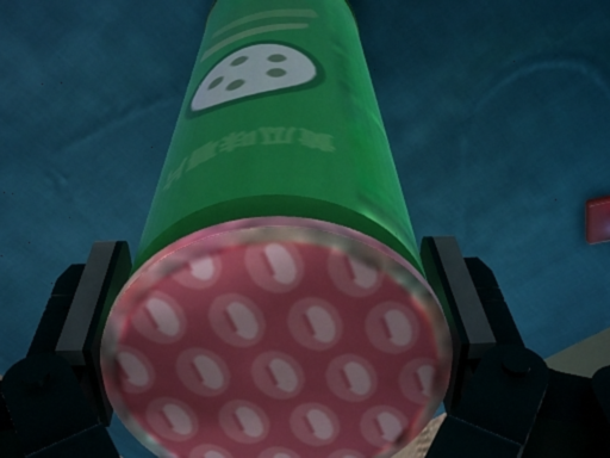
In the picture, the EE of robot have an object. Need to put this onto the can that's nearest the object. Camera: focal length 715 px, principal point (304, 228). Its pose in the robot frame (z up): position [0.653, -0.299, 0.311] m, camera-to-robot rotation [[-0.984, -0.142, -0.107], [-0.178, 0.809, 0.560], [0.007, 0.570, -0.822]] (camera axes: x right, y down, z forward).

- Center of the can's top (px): (278, 325)
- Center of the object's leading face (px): (277, 362)
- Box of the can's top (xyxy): [124, 194, 431, 426]
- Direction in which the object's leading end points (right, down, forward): [-0.03, -0.53, 0.85]
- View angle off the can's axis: 42 degrees
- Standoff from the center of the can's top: 14.4 mm
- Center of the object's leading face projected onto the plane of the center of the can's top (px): (279, 315)
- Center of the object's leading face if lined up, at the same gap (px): (276, 372)
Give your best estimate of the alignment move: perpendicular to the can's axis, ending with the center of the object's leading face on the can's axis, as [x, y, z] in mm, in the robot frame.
[-0.2, 2.9, 0.0]
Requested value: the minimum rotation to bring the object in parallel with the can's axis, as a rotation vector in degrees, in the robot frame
[-3, 1, 0]
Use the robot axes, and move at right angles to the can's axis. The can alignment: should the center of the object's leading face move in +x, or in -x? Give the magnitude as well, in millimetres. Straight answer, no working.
0.2 mm -x
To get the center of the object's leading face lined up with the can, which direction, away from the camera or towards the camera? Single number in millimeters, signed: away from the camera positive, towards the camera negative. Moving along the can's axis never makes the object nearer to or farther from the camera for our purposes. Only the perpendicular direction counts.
2.9
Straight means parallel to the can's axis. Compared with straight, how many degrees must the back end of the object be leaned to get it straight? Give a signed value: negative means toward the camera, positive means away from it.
+3°
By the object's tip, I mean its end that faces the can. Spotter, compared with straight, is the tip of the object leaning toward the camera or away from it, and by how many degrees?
Away from the camera, 3°
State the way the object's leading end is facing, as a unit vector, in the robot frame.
[0.02, 0.05, -1.00]
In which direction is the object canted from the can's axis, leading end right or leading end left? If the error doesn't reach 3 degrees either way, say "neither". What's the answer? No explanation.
neither
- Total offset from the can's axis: 3.0 mm
